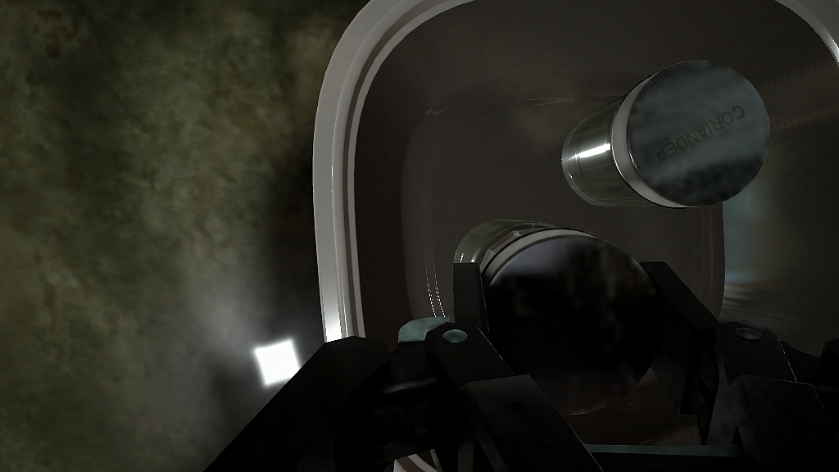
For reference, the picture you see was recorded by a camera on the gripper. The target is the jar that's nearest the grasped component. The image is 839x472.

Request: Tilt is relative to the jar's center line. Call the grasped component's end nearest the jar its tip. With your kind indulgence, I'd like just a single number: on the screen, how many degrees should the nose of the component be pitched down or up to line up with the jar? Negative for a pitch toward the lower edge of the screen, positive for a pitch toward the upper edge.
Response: -4°
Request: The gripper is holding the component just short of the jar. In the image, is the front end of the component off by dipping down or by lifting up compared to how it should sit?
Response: up
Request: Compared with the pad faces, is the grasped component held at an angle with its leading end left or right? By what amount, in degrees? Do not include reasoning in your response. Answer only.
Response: 1° right
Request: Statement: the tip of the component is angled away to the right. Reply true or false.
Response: true
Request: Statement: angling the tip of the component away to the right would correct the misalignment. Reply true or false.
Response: false
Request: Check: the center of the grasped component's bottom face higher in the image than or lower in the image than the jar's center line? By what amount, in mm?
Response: 2.4 mm lower
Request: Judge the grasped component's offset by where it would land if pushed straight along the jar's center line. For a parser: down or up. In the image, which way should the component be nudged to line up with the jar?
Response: up
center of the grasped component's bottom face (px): (557, 313)
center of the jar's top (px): (540, 290)
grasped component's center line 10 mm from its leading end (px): (565, 322)
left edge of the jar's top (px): (478, 290)
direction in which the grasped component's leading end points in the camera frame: [0.03, -0.10, 0.99]
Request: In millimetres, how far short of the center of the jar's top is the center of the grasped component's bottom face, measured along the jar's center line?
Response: Can't tell exactly from nearly end-on: about 12 to 32 mm. A look from the side would settle it.
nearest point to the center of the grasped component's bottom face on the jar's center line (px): (564, 304)
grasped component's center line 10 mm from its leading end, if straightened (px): (567, 319)
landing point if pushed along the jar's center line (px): (534, 298)
